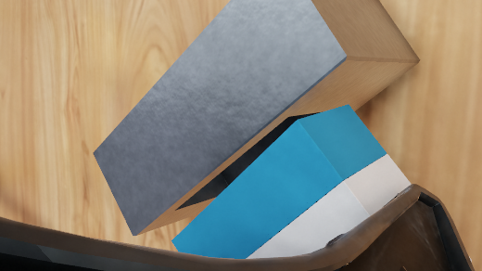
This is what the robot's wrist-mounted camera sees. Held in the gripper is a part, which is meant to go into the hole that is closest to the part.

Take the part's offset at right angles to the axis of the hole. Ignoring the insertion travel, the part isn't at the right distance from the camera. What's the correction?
Move it farther from the camera.
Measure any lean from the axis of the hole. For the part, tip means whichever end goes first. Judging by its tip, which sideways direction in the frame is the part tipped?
Left
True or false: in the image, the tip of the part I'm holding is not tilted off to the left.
False
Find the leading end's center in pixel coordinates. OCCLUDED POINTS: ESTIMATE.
[258, 173]
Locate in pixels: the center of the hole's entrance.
[255, 160]
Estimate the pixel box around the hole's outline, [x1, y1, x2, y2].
[174, 109, 338, 210]
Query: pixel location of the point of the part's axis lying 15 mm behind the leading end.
[286, 213]
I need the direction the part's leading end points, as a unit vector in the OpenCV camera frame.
[-0.59, -0.79, 0.19]
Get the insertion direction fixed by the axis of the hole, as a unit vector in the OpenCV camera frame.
[-0.50, -0.84, 0.21]
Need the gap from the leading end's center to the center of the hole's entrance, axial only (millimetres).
10.6
